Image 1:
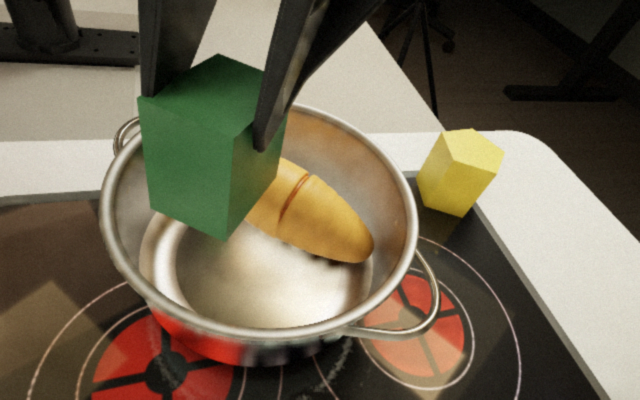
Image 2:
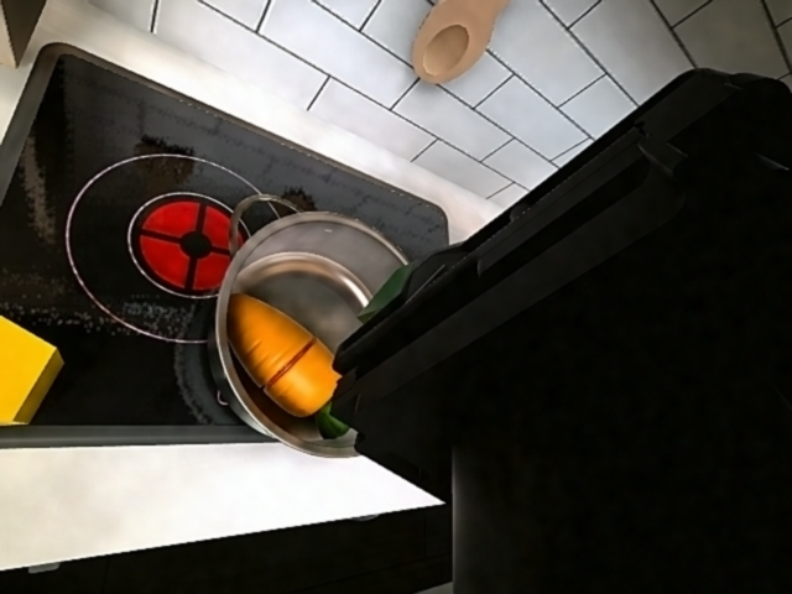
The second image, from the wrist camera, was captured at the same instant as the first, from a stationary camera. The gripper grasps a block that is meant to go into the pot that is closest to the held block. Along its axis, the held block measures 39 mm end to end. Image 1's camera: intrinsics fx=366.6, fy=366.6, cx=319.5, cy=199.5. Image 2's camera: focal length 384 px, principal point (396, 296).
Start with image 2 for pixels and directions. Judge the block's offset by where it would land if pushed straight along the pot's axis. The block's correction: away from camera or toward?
Toward the camera.
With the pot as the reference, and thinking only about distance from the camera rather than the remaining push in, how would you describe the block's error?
Further from the camera than the target
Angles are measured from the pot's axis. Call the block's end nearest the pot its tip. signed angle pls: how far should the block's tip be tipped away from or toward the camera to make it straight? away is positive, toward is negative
-5°
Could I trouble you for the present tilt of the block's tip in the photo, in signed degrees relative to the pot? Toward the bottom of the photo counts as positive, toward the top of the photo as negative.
-3°
